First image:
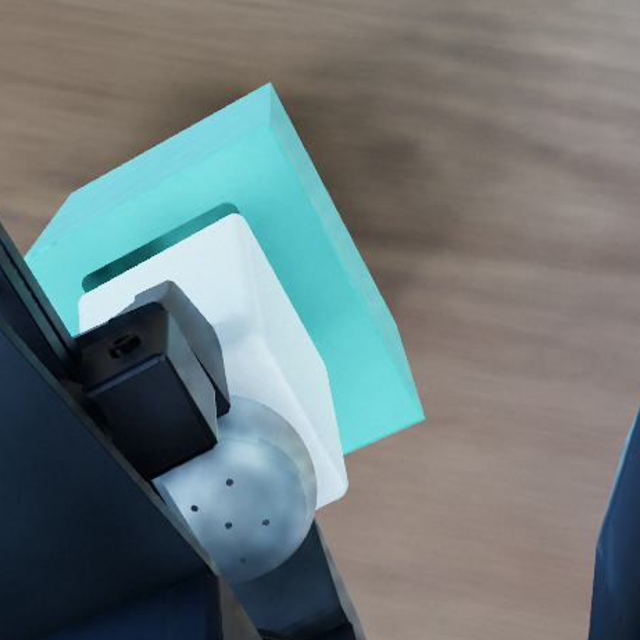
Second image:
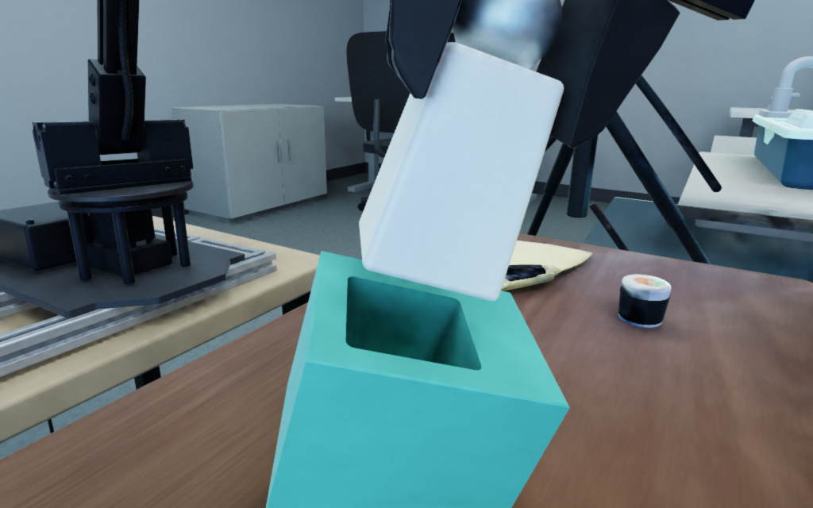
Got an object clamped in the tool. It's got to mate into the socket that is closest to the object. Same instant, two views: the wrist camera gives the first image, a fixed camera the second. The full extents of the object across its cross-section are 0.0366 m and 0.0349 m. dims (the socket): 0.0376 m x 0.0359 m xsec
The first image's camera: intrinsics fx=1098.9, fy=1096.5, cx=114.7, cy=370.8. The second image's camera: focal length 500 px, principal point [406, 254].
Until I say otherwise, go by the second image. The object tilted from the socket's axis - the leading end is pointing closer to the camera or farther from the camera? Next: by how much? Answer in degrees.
Closer, 6 degrees
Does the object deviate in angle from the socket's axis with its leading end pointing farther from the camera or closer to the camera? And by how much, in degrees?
Closer, 6 degrees
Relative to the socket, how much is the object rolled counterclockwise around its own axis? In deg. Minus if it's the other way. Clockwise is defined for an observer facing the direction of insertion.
0
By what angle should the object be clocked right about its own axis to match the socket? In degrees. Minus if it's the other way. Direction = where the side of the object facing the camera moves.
0
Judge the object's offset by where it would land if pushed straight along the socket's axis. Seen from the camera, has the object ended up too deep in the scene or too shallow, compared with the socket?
Too deep
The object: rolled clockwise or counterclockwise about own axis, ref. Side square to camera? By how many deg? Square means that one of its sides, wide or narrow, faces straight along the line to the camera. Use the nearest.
Counterclockwise, 16 degrees
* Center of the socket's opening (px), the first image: [197, 317]
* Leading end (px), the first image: [202, 334]
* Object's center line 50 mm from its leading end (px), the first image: [216, 447]
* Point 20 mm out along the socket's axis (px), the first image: [191, 352]
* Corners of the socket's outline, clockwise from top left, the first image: [77, 280], [231, 198], [318, 355], [166, 427]
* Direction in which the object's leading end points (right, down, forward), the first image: [0.03, -0.36, 0.93]
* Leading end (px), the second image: [422, 260]
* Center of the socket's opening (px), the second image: [409, 319]
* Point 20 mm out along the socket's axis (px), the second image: [431, 260]
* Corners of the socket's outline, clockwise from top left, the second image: [347, 275], [458, 299], [483, 371], [345, 346]
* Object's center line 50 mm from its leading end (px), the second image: [486, 81]
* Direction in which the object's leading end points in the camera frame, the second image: [-0.31, 0.89, 0.33]
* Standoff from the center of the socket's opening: 17.8 mm
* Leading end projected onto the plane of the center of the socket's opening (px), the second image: [403, 312]
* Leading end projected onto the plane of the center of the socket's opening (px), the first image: [207, 304]
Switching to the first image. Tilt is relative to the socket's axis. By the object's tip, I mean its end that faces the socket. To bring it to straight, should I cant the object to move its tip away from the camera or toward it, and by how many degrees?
Tip toward the camera, 2°
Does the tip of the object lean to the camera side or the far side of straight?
It leans to the far side, by 2°.
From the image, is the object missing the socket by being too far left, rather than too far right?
No
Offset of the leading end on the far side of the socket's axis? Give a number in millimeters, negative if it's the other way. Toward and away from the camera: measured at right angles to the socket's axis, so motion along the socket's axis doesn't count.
-3.2
